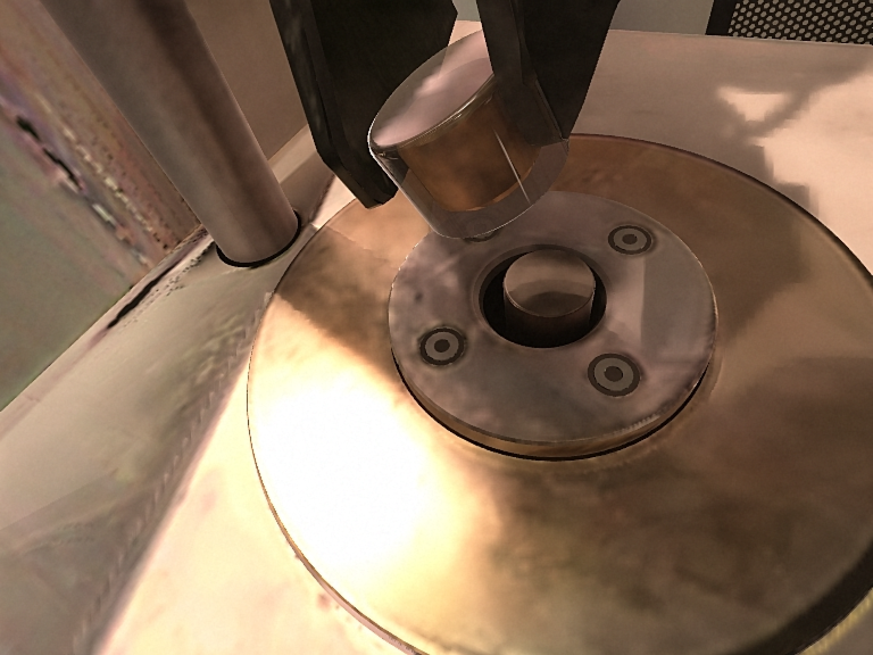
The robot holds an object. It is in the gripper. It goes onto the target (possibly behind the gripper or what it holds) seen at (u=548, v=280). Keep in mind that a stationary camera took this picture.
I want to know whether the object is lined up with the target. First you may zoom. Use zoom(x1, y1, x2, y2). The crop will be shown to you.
zoom(260, 0, 710, 450)
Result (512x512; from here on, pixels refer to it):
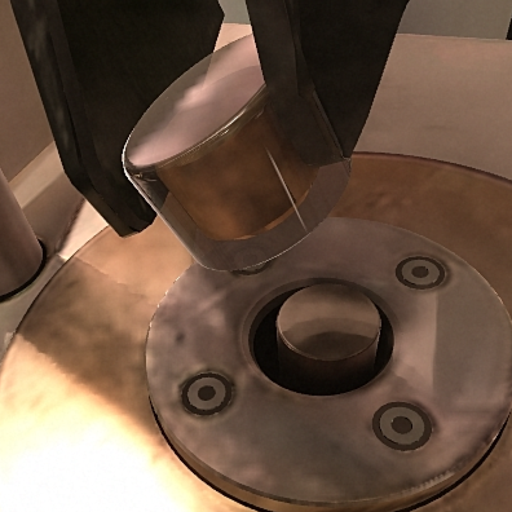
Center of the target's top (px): [327, 318]
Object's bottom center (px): [266, 204]
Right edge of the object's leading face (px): [353, 164]
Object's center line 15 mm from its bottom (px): [207, 111]
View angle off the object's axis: 60 degrees
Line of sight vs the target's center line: 41 degrees
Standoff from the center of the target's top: 28 mm
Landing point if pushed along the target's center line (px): [275, 334]
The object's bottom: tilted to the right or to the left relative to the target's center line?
Right
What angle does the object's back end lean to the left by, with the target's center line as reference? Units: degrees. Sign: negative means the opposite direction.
25
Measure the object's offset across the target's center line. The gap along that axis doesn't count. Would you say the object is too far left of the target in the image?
Yes
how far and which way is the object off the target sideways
9 mm left
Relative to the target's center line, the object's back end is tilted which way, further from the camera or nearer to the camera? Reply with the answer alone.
Further
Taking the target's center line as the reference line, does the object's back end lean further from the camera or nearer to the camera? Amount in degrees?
Further, 2 degrees
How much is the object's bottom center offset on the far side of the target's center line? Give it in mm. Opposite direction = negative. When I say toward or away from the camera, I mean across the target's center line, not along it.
-3
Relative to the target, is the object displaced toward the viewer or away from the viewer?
Toward the viewer
